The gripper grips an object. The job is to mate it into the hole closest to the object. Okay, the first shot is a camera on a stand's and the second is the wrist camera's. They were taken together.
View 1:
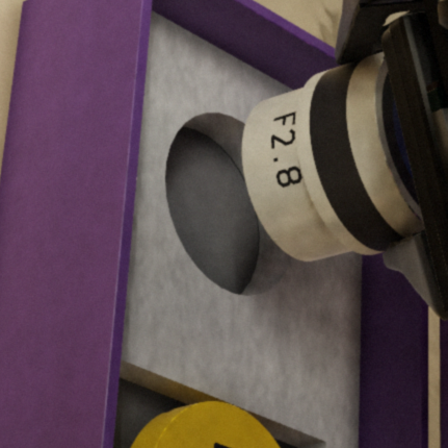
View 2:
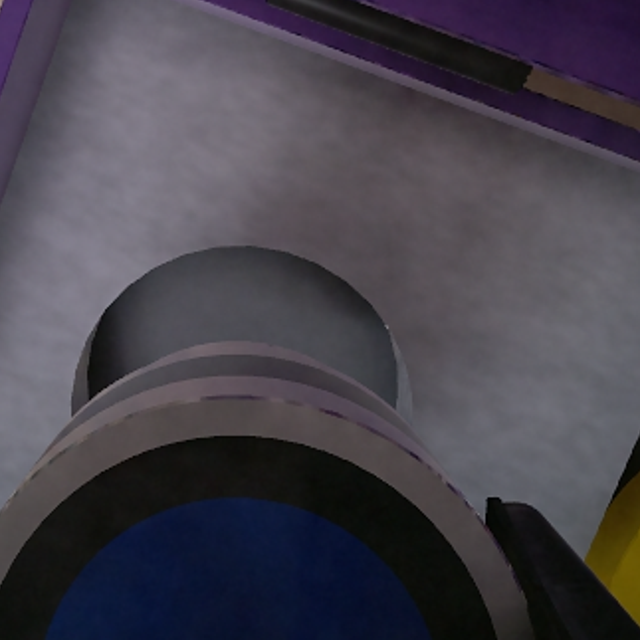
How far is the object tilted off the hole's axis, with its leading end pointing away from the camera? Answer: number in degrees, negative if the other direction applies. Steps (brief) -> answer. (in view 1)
Leading end at x=290, y=179
30 mm back along its center line: x=377, y=154
If it were straight, that would be at x=370, y=152
The difference has a component of 7.2 px away from the camera
At about 2.06 px/mm, that's 7.2 / 2.06 = 3.5 mm
Its back end leans asin(3.5 / 30) = 7° that way, so its leading end points towards the camera
So: -7

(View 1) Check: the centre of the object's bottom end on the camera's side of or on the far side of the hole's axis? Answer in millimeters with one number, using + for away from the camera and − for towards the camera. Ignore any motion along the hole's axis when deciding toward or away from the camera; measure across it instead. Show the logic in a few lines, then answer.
View 1: leading end at x=290, y=179, hole at x=232, y=202
View 2: leading end at x=238, y=517, hole at x=240, y=414
Let g be the gap along the axis, d the offset away from view 1's camera, and s the offset downward in view 1
s ≈ -1.0 mm
In view 1 it looks 18.2 mm out along the axis: 0.77 g + 0.64 d = 18.2
In view 2 it looks 13.8 mm out along the axis: 0.35 g - 0.91 d - 0.22 s = 13.8
Solving: g = 27.3 mm, d = -4.4 mm
So: -4.4

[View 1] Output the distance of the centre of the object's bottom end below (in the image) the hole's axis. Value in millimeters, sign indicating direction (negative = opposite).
-1.0

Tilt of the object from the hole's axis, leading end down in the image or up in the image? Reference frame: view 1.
up
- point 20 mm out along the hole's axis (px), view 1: x=281, y=186
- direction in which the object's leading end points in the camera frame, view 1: [-0.74, 0.27, 0.61]
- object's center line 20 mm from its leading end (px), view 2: x=238, y=578
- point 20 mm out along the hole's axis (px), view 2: x=238, y=464
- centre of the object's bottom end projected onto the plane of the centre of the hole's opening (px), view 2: x=240, y=440
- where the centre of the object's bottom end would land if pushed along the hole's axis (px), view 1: x=222, y=202

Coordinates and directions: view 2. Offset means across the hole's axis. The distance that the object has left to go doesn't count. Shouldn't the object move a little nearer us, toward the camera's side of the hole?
Yes

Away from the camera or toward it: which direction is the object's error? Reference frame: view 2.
Away from the camera.

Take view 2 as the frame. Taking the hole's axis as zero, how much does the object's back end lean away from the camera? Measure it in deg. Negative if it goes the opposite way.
-7

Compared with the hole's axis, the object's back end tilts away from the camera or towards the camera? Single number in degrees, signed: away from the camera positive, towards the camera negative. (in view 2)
-7
